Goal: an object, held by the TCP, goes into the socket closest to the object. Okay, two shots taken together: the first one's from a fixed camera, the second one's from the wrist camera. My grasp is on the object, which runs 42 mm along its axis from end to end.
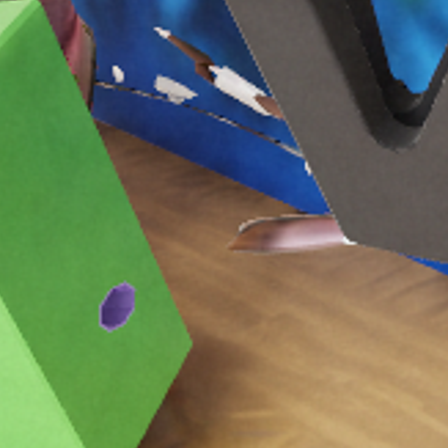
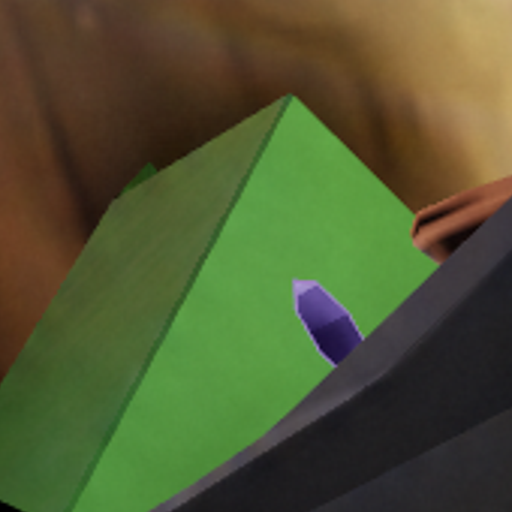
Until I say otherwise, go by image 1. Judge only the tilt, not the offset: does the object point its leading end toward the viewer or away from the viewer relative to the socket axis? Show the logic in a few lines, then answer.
Leading end at (232, 236)
10 mm back along its center line: (303, 232)
If it were straight, that would be at (306, 232)
The difference has a component of 2.9 px toward the viewer
At about 3.31 px/mm, that's 2.9 / 3.31 = 0.9 mm
Its back end leans asin(0.9 / 10) = 5° that way, so its leading end points away from the viewer
Answer: Away
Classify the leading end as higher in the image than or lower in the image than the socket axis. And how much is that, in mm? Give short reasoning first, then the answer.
Leading end at (232, 236), socket at (117, 306)
Gap along the axis ≈ 16.8 mm
Pushed straight in, it lands at (113, 244)
Its miss has a component of 62.6 px toward the top of the picture
Scale that way ≈ 7.95 px/mm
Offset = 62.6 / 7.95 = 7.9 mm
Answer: 7.9 mm higher
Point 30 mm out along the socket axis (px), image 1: (334, 296)
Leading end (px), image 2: (429, 265)
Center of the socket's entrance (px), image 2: (334, 332)
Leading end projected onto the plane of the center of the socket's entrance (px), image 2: (262, 352)
